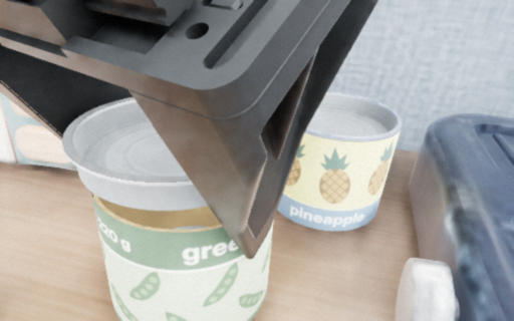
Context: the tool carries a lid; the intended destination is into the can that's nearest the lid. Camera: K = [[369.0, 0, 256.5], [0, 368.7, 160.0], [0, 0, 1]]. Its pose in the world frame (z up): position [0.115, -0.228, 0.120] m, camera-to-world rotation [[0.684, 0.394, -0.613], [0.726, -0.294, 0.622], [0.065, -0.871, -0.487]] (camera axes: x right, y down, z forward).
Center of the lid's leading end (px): (175, 157)
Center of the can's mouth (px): (188, 173)
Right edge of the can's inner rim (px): (272, 169)
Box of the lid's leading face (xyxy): [78, 121, 264, 211]
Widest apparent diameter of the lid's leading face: 186 px
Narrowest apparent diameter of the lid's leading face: 90 px
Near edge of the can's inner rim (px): (191, 229)
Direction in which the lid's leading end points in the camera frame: [-0.06, 0.87, 0.49]
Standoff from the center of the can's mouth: 8 mm
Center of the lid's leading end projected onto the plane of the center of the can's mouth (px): (176, 179)
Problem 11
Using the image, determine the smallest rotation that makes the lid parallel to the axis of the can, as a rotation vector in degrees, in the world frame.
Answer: [0, 0, 0]
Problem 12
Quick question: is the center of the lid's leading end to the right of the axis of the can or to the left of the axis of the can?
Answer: Left
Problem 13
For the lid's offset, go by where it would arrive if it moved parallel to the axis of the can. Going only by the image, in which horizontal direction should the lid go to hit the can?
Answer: Rightward
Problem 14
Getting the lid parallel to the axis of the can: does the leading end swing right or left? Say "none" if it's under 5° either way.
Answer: none
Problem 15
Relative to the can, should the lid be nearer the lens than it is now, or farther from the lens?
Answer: Farther
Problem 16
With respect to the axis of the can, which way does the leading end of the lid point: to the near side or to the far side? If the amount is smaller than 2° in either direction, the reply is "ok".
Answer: ok
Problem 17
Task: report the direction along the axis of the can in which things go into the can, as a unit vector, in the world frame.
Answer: [0.00, 0.00, -1.00]
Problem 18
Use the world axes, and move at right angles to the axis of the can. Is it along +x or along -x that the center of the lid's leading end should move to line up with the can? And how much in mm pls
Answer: -x, 1 mm
